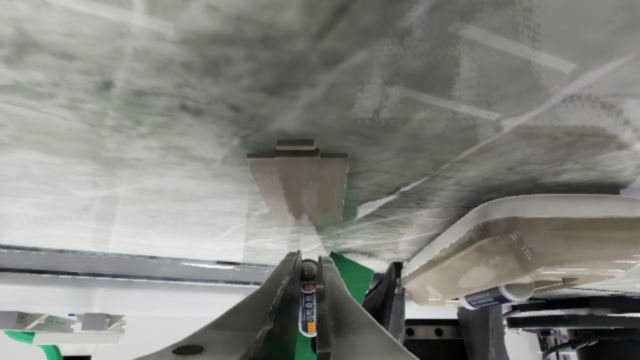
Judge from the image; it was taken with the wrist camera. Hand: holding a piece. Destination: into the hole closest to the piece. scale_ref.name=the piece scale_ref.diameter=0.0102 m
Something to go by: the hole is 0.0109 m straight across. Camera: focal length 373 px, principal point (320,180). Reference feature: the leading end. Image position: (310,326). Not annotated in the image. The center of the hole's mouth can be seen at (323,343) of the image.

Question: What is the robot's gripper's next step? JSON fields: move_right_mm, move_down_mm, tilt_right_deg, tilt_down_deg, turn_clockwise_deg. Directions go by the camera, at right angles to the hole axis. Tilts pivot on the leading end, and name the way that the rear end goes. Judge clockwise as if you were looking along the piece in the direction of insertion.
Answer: {"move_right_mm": 5.5, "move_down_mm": 7.0, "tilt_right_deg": 1, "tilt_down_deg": 26, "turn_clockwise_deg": 0}

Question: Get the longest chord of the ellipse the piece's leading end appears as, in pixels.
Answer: 23

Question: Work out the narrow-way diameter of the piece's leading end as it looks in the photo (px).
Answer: 22

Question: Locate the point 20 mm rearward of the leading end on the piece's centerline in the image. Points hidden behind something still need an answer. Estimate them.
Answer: (309,302)

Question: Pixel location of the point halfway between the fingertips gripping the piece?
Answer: (307,247)

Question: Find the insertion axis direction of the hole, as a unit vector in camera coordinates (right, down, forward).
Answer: [-0.01, 0.39, 0.92]

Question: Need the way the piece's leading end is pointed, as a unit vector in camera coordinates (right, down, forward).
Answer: [0.01, 0.75, 0.66]

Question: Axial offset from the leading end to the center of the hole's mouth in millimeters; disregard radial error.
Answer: Unclear from nearly end-on: probably 0 to 11 mm. A look from the side would settle it.
